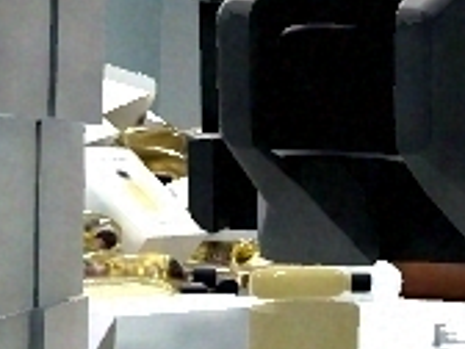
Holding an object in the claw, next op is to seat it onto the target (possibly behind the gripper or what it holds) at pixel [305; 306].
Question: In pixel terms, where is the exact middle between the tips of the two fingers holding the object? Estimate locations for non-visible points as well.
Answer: (321, 77)
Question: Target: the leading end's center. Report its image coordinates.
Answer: (343, 159)
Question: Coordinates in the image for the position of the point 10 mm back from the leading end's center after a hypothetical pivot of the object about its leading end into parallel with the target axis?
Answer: (346, 70)
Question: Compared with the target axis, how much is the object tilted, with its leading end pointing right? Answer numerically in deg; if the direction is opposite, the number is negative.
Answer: -1
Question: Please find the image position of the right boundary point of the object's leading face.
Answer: (412, 162)
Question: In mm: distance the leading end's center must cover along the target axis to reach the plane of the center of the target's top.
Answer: 16 mm
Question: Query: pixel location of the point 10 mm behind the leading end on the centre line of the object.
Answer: (346, 71)
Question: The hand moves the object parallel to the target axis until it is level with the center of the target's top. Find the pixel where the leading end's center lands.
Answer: (338, 303)
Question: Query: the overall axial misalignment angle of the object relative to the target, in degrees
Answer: 2
